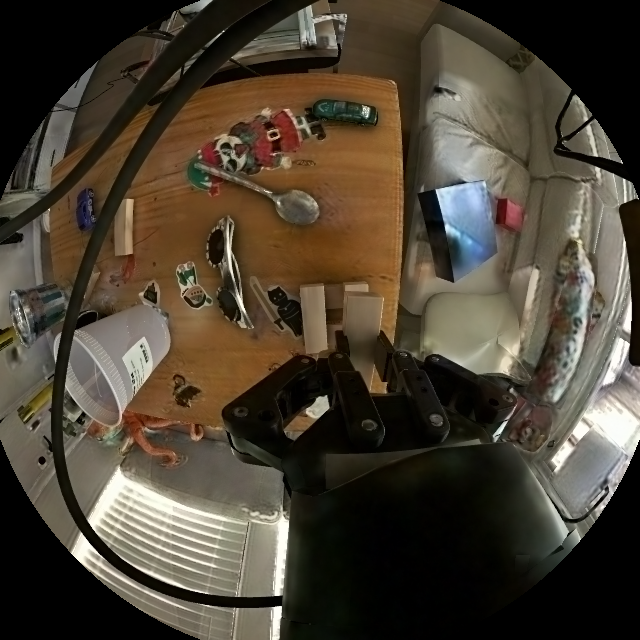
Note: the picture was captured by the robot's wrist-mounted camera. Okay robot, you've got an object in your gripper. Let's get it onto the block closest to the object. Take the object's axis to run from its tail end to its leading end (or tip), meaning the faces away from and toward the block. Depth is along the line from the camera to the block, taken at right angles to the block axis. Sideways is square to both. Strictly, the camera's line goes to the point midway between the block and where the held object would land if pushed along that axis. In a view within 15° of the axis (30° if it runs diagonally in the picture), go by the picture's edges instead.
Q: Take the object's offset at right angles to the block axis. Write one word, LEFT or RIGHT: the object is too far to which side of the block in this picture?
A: LEFT
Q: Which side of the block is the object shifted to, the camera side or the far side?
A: The camera side, 15 mm.
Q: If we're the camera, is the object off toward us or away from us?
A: toward us
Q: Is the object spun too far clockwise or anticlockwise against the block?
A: clockwise
